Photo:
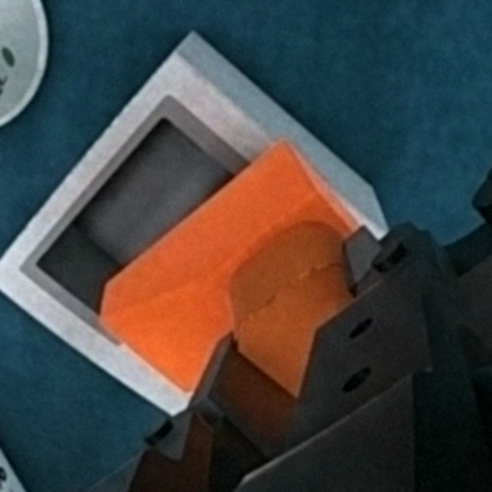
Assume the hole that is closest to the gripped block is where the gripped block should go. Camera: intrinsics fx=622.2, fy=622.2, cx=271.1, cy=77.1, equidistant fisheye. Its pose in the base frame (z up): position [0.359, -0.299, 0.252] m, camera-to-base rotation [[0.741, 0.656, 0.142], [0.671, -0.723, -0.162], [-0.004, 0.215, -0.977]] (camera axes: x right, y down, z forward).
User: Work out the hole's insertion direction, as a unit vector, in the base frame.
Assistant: [0.00, 0.00, -1.00]
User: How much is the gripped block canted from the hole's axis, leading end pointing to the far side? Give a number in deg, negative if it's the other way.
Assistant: 4.3
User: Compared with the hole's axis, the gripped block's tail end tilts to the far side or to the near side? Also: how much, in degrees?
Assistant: 4.3° to the near side
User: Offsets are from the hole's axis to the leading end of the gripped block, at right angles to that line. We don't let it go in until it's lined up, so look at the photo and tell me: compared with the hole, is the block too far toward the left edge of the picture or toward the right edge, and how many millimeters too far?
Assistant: Toward the right edge, 26.3 mm
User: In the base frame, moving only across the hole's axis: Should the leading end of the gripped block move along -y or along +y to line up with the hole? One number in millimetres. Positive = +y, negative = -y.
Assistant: -20.1
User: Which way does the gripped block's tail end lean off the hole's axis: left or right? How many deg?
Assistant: 7.8° right
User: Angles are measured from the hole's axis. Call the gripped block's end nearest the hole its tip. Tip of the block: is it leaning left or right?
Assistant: Left.
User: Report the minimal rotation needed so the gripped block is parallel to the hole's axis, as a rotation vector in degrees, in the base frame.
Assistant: [7, -5, 0]
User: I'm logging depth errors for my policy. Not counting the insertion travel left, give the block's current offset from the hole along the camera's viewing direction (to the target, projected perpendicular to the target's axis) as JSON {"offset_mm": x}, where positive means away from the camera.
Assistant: {"offset_mm": -10.0}
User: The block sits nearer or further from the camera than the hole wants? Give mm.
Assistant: Nearer, 10.0 mm.
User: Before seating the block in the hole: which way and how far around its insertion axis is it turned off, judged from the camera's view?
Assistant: clockwise 8.4°
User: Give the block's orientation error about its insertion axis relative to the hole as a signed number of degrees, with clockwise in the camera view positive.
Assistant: 8.4°
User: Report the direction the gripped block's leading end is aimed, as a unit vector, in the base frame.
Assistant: [-0.09, -0.12, -0.99]
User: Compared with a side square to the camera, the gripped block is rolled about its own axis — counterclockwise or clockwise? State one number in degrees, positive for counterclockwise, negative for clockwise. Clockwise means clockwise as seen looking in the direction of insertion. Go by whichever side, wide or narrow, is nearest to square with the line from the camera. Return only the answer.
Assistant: 31.4
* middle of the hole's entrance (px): (139, 233)
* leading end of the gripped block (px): (230, 255)
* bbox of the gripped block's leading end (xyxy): [104, 136, 357, 355]
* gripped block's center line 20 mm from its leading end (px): (237, 292)
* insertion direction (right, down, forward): [0.00, -0.22, 0.98]
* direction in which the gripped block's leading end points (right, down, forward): [-0.15, -0.18, 0.97]
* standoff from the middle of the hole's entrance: 14.8 mm
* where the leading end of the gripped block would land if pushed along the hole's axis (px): (233, 231)
